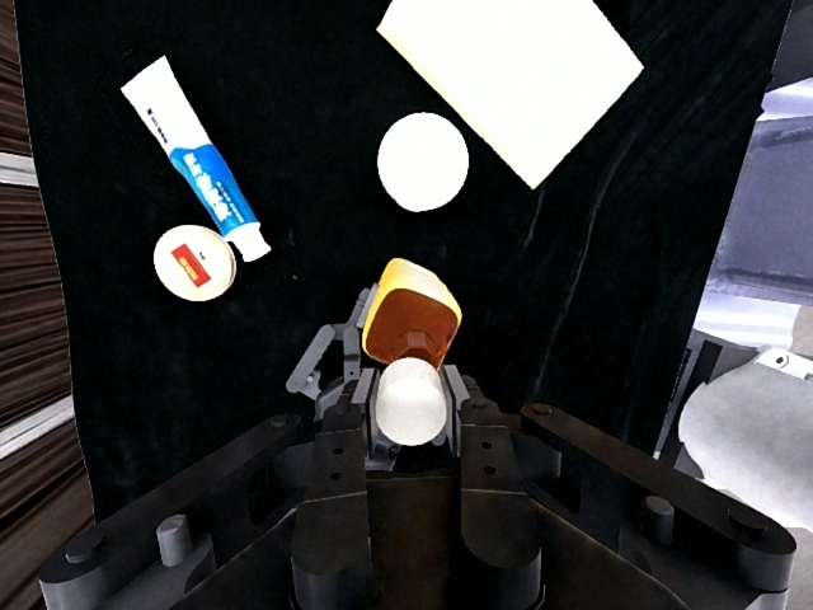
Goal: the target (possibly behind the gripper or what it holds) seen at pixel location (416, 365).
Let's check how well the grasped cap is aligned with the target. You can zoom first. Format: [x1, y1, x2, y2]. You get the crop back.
[350, 300, 480, 430]
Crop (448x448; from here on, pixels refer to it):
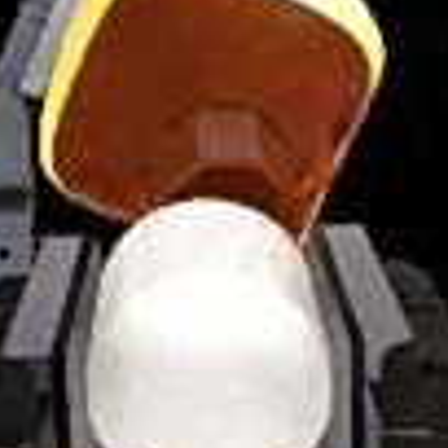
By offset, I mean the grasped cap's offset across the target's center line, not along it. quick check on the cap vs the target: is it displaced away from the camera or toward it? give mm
away from the camera, 3.8 mm
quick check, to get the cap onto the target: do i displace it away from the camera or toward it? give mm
toward the camera, 3.8 mm
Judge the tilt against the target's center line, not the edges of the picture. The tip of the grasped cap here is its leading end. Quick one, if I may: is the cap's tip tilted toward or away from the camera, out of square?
Away
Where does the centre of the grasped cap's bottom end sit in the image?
(205,302)
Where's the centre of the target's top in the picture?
(227,228)
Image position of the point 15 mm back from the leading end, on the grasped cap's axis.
(208,352)
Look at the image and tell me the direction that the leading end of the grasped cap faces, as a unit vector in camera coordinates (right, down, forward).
[-0.01, -0.17, 0.99]
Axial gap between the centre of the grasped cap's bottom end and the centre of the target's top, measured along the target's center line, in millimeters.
14.8 mm
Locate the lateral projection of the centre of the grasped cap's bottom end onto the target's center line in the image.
(233,273)
